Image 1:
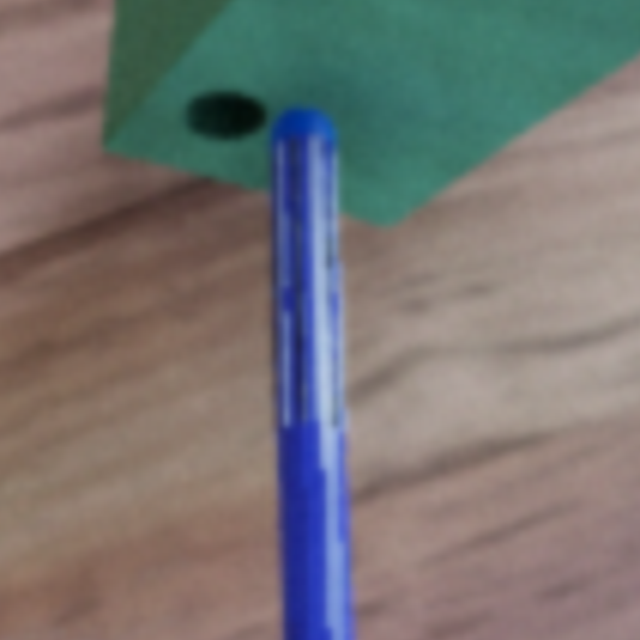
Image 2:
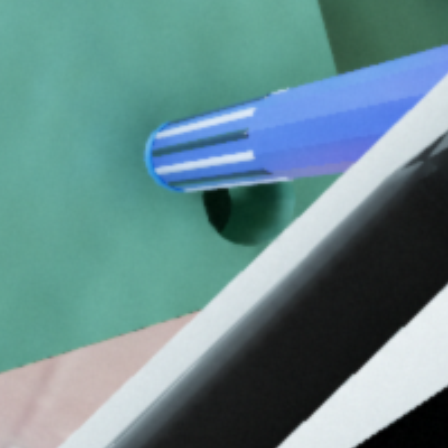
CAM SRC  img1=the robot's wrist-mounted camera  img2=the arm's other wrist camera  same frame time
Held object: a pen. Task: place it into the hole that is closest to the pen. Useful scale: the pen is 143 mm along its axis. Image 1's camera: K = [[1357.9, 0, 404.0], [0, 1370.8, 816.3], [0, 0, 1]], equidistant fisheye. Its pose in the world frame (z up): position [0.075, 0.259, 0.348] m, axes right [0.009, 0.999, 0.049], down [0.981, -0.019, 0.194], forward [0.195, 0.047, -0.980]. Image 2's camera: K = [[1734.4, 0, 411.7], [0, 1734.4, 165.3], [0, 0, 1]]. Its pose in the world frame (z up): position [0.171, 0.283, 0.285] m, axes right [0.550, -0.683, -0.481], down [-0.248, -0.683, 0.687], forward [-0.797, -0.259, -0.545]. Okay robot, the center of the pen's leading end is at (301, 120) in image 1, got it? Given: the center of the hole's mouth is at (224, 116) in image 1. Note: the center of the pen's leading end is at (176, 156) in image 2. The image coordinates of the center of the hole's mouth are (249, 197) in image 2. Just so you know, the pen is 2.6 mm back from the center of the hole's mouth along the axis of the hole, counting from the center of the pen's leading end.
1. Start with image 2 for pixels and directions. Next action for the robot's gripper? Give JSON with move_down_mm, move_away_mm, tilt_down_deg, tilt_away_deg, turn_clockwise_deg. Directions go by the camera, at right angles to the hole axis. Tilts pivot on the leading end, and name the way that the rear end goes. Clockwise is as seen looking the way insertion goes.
{"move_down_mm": 4.9, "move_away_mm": 7.3, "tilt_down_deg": 0, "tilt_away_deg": 3, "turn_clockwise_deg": 0}
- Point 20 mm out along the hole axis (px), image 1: (219, 276)
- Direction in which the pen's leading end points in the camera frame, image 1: [-0.05, -0.99, 0.12]
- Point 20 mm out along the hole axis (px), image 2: (321, 190)
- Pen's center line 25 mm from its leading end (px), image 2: (247, 142)
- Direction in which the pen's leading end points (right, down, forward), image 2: [-0.36, 0.04, 0.93]
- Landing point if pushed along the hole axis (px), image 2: (169, 158)
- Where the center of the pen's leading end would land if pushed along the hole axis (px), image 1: (301, 101)

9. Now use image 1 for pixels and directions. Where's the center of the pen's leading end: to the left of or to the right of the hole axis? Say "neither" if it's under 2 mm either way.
Right

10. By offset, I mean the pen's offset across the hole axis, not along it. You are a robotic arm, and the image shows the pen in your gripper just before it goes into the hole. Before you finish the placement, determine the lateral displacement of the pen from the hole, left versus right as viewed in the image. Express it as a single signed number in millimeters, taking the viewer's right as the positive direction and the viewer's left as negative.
+8 mm

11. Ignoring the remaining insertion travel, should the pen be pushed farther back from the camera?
Yes.
